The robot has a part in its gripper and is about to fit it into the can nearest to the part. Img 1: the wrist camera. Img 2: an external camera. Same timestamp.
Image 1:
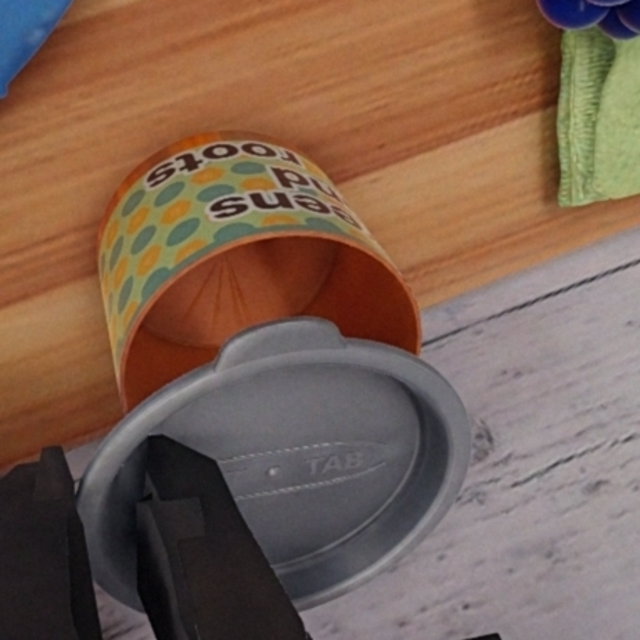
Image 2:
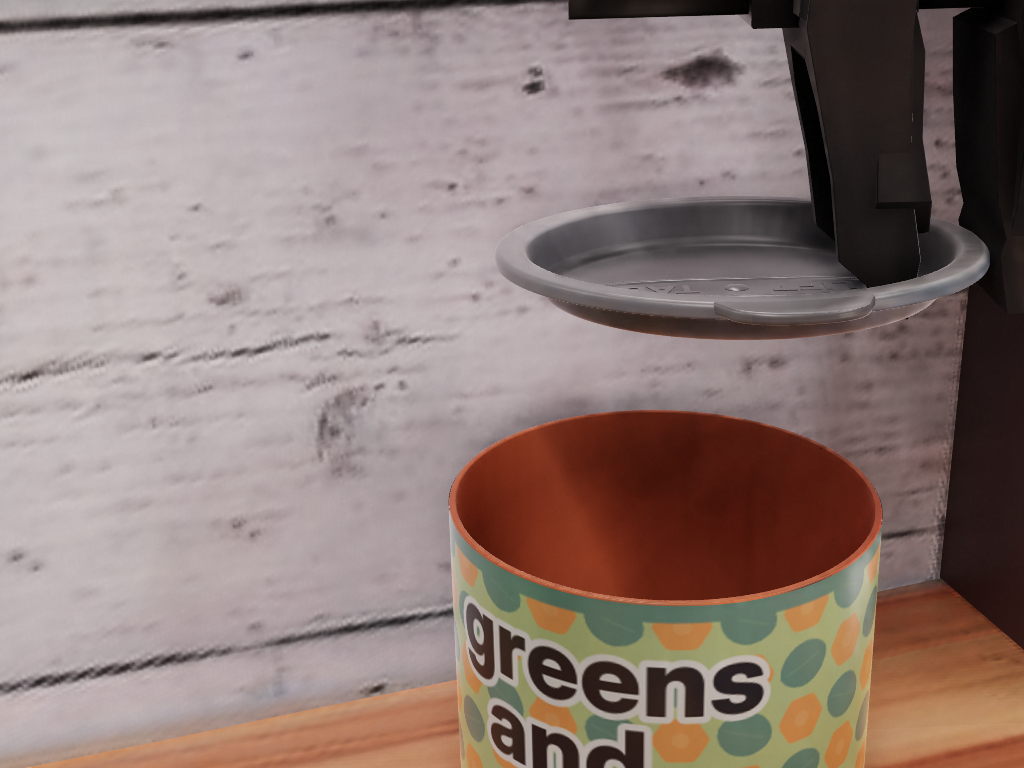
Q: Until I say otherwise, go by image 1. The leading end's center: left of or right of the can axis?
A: Left
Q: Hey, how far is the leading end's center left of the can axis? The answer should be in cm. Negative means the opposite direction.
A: 0.7
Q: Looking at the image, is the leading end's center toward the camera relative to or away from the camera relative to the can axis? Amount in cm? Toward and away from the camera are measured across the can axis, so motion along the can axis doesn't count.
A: Toward, 0.7 cm
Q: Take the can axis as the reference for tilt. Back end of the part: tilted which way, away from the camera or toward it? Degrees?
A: Away from the camera, 5°
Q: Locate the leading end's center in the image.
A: [273, 471]
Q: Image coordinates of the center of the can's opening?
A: [276, 368]
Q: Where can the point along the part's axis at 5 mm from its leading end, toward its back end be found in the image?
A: [280, 494]
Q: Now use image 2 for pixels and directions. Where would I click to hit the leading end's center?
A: [736, 291]
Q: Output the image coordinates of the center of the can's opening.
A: [663, 494]
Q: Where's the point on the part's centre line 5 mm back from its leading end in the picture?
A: [737, 255]
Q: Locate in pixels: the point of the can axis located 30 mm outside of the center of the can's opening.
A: [668, 302]
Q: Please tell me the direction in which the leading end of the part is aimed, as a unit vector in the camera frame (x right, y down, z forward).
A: [0.03, 0.95, 0.30]
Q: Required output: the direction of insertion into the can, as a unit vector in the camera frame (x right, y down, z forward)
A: [0.01, 0.92, 0.38]
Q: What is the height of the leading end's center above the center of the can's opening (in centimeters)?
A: 3.3 cm
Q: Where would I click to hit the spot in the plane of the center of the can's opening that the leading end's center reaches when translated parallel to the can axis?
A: [727, 507]
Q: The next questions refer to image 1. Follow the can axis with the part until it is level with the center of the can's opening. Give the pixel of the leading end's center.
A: [234, 355]
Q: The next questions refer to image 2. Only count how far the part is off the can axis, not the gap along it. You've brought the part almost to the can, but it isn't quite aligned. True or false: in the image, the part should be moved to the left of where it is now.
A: True
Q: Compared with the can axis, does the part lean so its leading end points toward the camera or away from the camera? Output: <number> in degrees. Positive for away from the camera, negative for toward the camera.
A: -5
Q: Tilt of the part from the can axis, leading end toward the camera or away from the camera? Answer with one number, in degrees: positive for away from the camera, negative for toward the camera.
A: -5
